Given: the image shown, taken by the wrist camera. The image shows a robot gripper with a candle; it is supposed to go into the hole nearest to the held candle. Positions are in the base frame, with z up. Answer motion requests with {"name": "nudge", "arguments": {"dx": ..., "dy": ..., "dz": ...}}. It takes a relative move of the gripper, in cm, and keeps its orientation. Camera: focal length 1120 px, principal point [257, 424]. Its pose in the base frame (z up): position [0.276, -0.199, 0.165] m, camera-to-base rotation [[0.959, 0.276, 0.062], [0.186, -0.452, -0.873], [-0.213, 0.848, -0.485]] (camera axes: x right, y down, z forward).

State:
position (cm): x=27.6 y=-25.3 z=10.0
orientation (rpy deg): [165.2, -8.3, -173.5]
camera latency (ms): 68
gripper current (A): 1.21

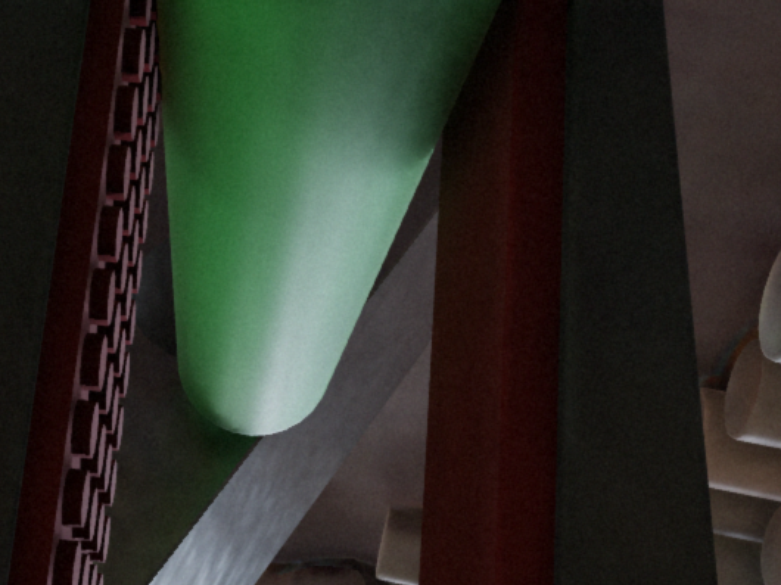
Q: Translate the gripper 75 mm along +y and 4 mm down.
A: {"name": "nudge", "arguments": {"dx": 0.0, "dy": 7.5, "dz": -0.4}}
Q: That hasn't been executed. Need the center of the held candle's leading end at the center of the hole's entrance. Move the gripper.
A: {"name": "nudge", "arguments": {"dx": -0.9, "dy": -0.5, "dz": -1.4}}
